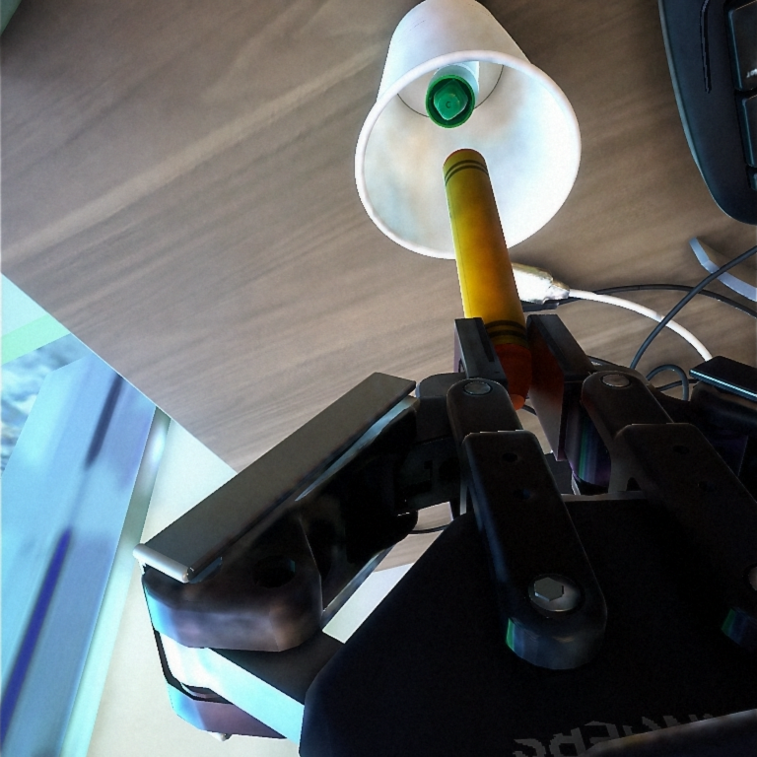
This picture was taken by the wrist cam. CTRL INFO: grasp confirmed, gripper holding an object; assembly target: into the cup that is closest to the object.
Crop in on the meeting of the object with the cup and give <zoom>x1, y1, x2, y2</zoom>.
<zoom>270, 0, 640, 370</zoom>
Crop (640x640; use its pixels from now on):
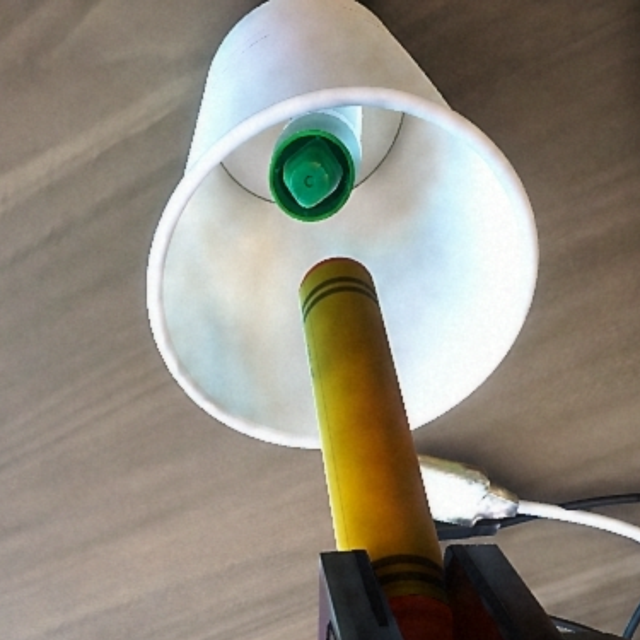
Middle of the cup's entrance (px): [339, 293]
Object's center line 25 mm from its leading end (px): [349, 356]
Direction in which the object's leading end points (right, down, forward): [-0.01, -0.73, 0.68]
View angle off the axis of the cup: 31 degrees
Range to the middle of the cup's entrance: 27.4 cm
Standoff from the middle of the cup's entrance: 18.0 mm
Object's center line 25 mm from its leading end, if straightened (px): [349, 357]
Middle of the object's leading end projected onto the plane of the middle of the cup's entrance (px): [327, 247]
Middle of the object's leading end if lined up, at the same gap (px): [348, 336]
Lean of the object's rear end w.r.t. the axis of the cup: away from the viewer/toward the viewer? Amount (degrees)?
1 degree toward
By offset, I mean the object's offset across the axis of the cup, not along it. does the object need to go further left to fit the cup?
no
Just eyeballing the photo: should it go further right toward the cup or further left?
It should go further right.
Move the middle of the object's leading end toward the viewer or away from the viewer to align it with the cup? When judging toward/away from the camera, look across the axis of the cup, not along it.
Away
